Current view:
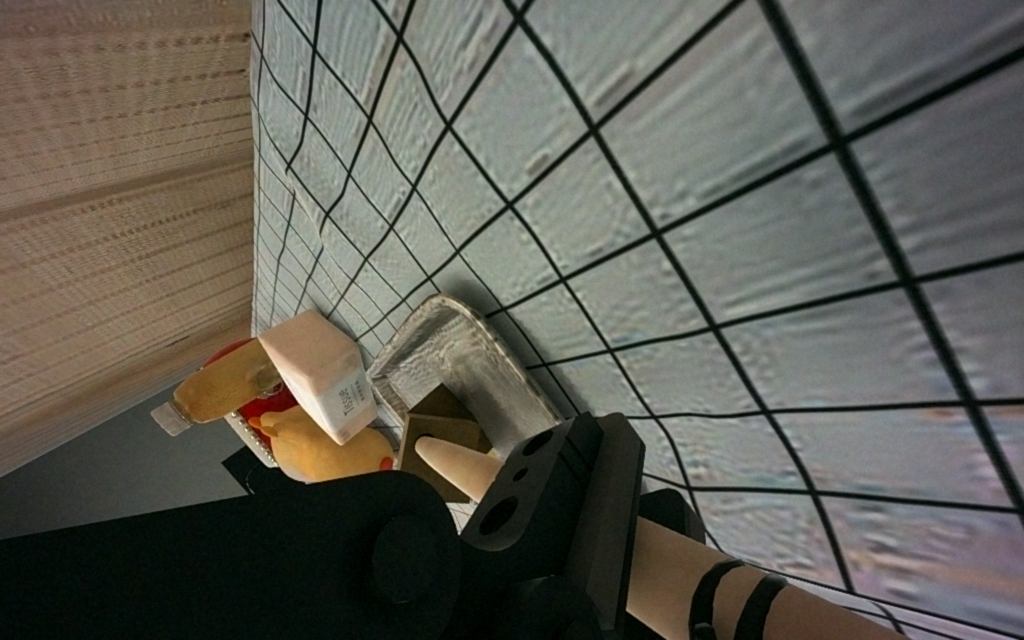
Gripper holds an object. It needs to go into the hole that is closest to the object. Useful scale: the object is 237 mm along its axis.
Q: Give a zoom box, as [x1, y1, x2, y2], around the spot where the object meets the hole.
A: [370, 380, 470, 480]
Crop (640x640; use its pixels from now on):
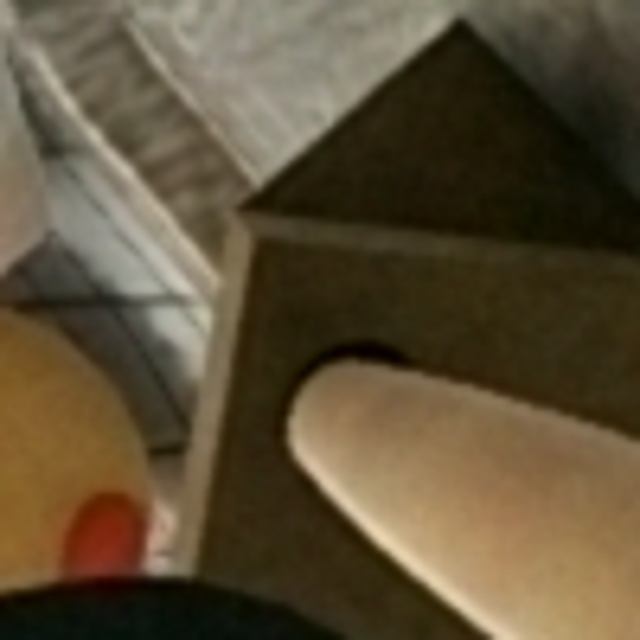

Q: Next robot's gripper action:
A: Swing the object's tail end 4 deg left and 3 deg down in the image, pivoting on its leading end. Move the object 1.6 mm right. Then slide it straight in.

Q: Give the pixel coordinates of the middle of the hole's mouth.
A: (362, 418)

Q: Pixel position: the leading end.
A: (348, 420)

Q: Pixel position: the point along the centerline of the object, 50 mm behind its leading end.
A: (446, 474)

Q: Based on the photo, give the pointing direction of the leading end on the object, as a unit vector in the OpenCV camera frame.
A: [-0.37, 0.22, 0.90]

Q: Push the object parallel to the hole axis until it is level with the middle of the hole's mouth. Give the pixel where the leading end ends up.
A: (346, 416)

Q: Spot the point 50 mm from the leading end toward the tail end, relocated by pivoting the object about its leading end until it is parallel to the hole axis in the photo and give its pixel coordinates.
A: (406, 509)
